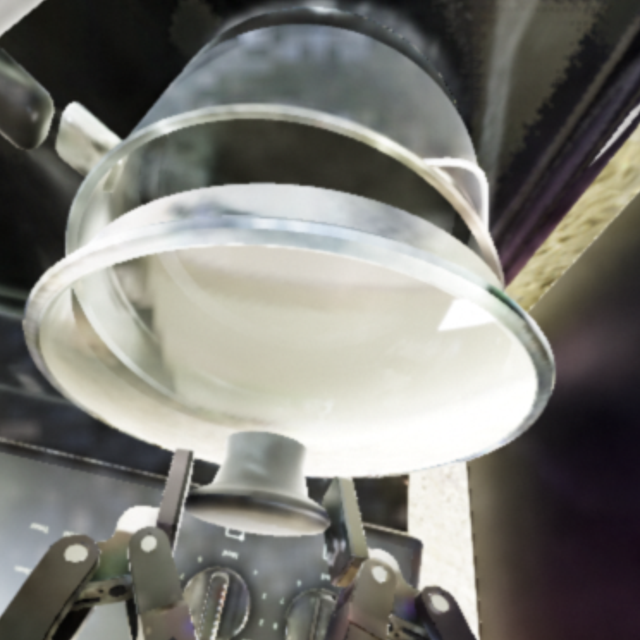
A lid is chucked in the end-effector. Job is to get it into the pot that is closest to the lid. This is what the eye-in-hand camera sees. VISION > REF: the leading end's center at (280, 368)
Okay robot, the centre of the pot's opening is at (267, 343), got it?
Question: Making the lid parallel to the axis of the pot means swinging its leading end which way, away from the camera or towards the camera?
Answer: away
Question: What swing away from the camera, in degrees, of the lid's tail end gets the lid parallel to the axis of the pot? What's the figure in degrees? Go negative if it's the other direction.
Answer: -5
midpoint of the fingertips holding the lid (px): (261, 467)
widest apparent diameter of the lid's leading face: 448 px
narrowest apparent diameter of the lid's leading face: 253 px
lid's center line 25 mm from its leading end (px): (274, 414)
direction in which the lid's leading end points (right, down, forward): [0.13, -0.89, 0.44]
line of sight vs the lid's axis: 59°
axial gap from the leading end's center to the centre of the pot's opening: 14 mm
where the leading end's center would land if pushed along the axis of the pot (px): (285, 346)
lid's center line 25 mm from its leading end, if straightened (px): (270, 412)
